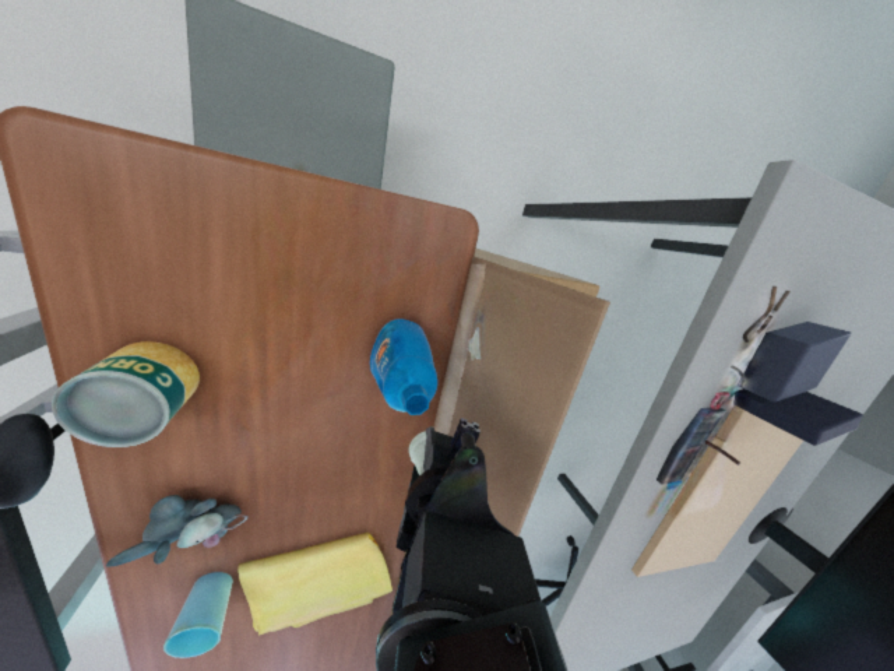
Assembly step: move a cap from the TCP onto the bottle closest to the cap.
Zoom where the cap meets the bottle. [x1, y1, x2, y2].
[330, 350, 470, 490]
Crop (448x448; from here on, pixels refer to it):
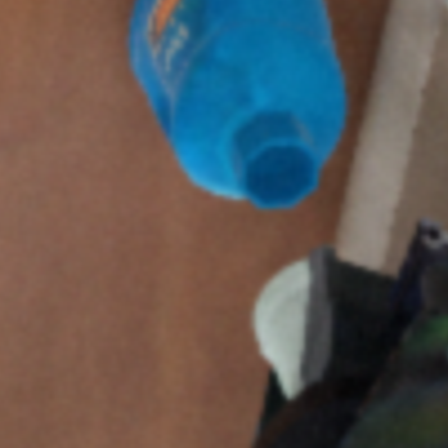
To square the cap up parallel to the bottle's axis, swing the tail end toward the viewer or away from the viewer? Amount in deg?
away, 4°
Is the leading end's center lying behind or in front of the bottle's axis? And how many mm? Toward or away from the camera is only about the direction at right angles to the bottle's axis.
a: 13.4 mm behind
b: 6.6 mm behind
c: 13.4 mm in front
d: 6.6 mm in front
a
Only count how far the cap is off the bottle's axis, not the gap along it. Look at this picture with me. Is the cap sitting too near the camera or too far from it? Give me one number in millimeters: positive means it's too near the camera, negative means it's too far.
-13.4 mm
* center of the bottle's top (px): (280, 174)
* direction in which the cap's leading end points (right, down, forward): [-0.28, -0.30, 0.91]
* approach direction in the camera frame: [-0.29, -0.37, 0.89]
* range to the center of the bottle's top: 23.8 cm
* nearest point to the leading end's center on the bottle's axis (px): (309, 256)
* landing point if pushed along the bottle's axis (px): (284, 220)
